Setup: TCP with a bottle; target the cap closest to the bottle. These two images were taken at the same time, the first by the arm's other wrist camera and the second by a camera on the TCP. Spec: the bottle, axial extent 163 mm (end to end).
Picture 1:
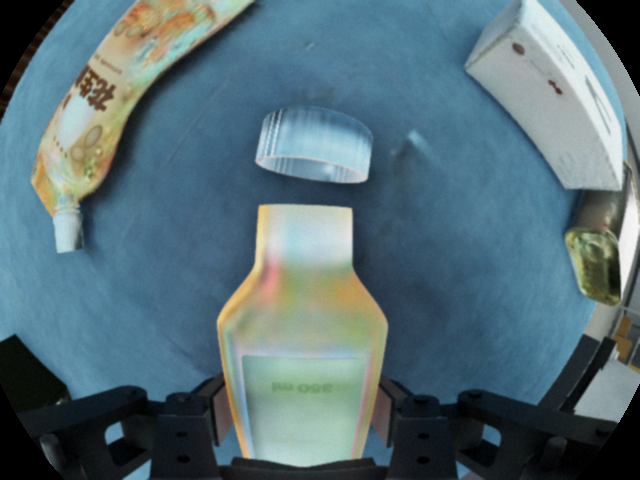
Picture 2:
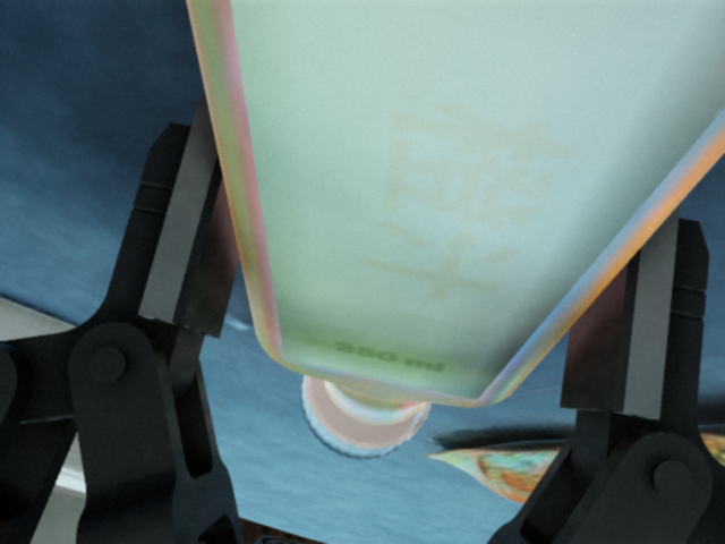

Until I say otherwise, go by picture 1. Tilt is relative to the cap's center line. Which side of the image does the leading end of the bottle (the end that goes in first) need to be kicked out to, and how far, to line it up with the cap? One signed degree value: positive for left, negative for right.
-6.9°
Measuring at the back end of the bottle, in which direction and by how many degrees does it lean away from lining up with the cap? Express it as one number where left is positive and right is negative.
-6.9°
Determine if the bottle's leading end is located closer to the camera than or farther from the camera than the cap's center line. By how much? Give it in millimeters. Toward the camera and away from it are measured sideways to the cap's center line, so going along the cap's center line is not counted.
0 mm
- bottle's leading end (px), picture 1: [305, 207]
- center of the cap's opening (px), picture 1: [311, 171]
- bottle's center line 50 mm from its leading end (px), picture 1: [302, 336]
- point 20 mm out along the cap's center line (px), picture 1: [302, 225]
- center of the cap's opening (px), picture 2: [370, 382]
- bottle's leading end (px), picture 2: [379, 368]
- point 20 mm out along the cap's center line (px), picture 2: [384, 360]
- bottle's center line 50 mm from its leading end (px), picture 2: [400, 285]
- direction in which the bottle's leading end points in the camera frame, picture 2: [-0.07, 0.50, 0.86]
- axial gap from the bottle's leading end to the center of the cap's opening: 13 mm
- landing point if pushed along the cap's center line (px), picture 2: [370, 383]
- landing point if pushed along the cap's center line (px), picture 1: [311, 171]
